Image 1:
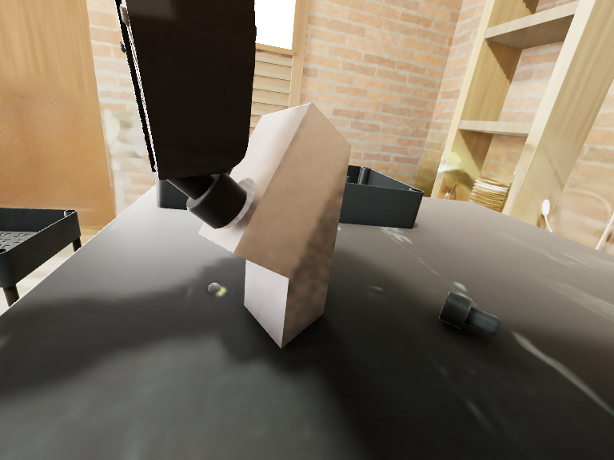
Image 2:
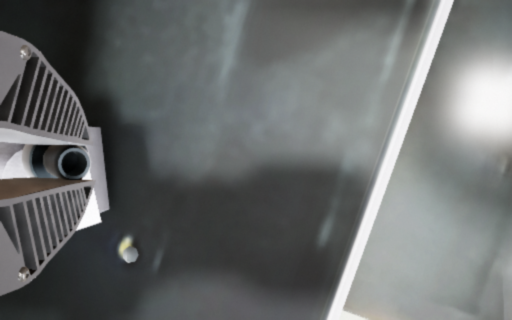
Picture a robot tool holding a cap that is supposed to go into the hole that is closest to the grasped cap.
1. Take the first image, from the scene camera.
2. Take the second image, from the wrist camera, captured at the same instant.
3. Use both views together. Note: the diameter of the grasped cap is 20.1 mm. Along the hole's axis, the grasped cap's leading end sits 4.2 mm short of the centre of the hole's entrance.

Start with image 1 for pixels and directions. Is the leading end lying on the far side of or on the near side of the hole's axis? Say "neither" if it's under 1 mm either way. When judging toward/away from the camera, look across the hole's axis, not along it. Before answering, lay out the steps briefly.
Image 1: leading end at (230, 210), hole at (236, 202)
Image 2: leading end at (51, 157), hole at (38, 180)
Let g be the gap along the axis, d the offset away from image 1's camera, and s the offset downward in image 1
s ≈ 3.9 mm
In image 1 it looks 0.3 mm out along the axis: 0.91 g + 0.42 d - 0.01 s = 0.3
In image 2 it looks -8.9 mm across the axis (down is positive): 0.98 d - 0.21 s = -8.9
Solving: g = 4.2 mm, d = -8.2 mm
=> Near side
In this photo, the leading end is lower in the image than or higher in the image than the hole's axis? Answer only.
Lower
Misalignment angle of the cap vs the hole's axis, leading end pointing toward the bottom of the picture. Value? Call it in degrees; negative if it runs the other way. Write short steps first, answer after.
Leading end at (230, 210)
10 mm back along its center line: (211, 194)
If it were straight, that would be at (209, 198)
The difference has a component of 4.0 px toward the top of the picture
At about 2.57 px/mm, that's 4.0 / 2.57 = 1.6 mm
Its back end leans asin(1.6 / 10) = 9° that way, so its leading end points toward the bottom of the picture
=> 9
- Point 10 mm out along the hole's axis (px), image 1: (216, 191)
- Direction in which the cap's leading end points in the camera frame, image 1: [0.59, 0.56, 0.58]
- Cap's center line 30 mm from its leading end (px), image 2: (73, 163)
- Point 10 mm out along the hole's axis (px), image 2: (49, 181)
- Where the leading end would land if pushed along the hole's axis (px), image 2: (46, 157)
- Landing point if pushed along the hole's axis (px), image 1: (238, 214)
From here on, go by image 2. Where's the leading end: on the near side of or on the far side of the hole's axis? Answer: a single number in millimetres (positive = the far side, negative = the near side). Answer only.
2.5
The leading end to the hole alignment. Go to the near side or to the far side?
Near side
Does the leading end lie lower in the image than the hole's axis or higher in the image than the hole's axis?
Higher
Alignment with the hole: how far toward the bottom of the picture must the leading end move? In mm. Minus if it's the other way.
8.8
